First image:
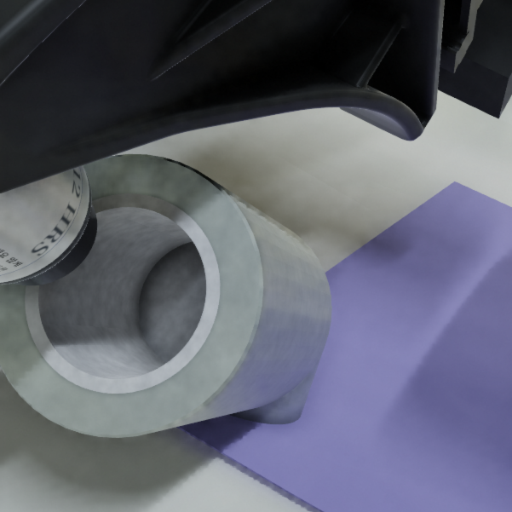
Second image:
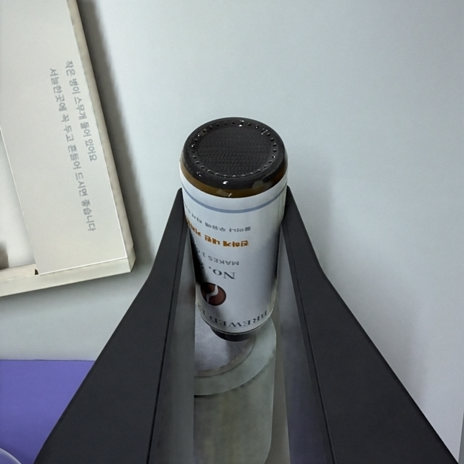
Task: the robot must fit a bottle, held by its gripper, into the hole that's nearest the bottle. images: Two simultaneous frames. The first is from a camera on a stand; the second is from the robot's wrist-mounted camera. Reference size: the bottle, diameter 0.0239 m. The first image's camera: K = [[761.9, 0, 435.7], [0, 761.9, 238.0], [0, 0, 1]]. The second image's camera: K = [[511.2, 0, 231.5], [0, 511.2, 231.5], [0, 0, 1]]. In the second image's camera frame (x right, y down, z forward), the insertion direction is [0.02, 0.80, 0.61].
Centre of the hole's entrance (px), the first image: (121, 291)
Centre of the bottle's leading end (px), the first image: (40, 232)
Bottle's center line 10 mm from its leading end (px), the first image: (9, 207)
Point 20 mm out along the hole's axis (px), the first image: (57, 280)
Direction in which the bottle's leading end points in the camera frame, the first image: [-0.04, 0.35, 0.94]
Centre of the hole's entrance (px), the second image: (203, 334)
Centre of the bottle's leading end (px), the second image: (235, 316)
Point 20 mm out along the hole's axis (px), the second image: (200, 291)
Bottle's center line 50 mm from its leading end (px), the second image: (234, 211)
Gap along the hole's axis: 1.2 cm
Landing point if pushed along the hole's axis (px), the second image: (235, 342)
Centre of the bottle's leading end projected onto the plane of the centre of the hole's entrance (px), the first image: (81, 243)
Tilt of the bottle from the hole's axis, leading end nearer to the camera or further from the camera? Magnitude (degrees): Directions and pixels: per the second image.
Further, 13°
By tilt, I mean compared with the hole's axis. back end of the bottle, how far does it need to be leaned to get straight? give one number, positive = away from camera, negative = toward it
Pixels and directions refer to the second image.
+13°
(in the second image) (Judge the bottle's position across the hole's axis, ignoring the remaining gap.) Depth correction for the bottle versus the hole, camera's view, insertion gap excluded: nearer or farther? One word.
farther
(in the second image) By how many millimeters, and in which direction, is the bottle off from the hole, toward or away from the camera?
4 mm toward the camera
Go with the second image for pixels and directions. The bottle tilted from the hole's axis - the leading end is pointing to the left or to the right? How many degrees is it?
0°
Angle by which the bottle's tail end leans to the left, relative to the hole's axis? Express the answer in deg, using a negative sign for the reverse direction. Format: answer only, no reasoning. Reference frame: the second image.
0
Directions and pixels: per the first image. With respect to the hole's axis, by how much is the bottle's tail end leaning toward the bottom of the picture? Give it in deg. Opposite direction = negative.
-13
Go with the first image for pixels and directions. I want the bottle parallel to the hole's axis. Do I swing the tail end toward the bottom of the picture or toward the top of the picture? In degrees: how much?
Down, 13°
